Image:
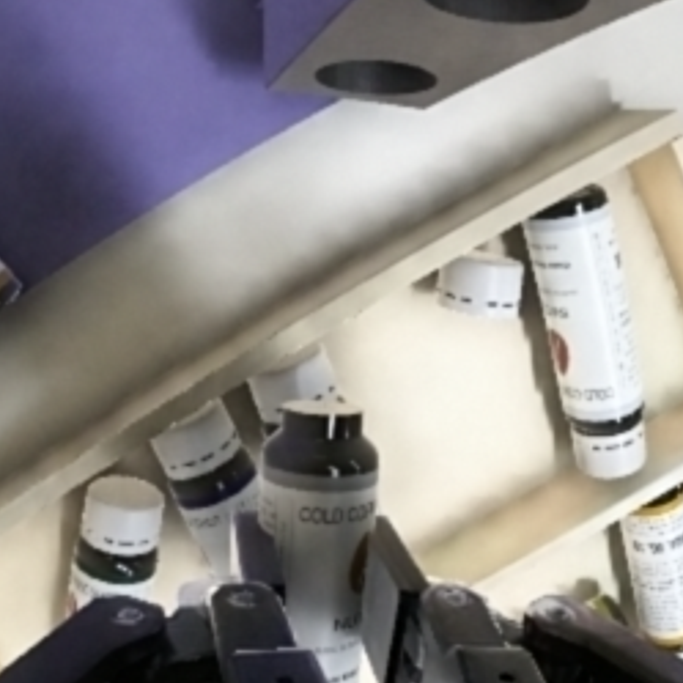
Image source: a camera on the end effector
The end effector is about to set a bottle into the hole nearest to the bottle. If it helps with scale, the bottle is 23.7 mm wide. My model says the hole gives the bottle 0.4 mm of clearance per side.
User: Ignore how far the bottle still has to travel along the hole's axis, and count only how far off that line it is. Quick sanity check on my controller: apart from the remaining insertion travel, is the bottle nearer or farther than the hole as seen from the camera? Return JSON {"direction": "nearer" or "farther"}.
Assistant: {"direction": "nearer"}
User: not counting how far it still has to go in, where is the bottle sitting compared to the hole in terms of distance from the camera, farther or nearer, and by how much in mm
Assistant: nearer, 5.2 mm
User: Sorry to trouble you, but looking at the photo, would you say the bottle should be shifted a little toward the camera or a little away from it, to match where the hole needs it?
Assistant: away
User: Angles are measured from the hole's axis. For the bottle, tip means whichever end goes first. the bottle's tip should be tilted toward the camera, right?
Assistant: no
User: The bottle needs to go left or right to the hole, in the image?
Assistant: Right
